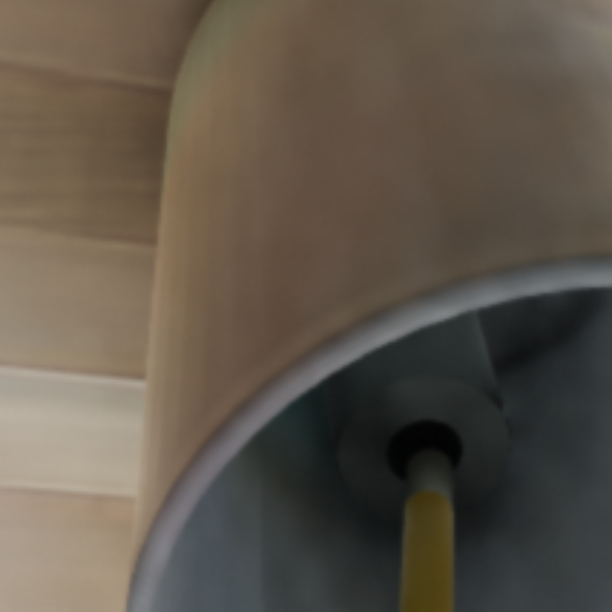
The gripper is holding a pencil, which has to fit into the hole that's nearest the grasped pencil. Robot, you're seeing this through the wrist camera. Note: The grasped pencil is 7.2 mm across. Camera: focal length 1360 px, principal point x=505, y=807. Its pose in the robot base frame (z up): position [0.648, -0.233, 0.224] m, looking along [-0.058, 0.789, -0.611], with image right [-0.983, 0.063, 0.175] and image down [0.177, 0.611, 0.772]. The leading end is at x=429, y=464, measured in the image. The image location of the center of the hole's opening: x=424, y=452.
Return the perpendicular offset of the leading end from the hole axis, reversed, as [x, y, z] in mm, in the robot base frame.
[0.4, 0.4, 0.0]

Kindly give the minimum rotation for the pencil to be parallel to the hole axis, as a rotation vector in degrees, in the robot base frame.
[-10, -8, 0]

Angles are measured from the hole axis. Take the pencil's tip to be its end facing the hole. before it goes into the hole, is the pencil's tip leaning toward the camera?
no

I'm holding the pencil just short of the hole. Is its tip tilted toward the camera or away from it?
Away from the camera.

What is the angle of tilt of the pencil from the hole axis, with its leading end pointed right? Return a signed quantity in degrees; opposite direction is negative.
7

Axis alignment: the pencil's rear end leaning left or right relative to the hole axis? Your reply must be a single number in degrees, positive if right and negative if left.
-7
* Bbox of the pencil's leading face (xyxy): [410, 446, 449, 481]
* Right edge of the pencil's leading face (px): x=449, y=460
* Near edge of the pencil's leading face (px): x=426, y=446
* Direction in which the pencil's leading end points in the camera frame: [-0.03, -0.67, 0.74]
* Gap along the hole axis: 3.6 mm
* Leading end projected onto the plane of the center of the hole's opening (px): x=426, y=450
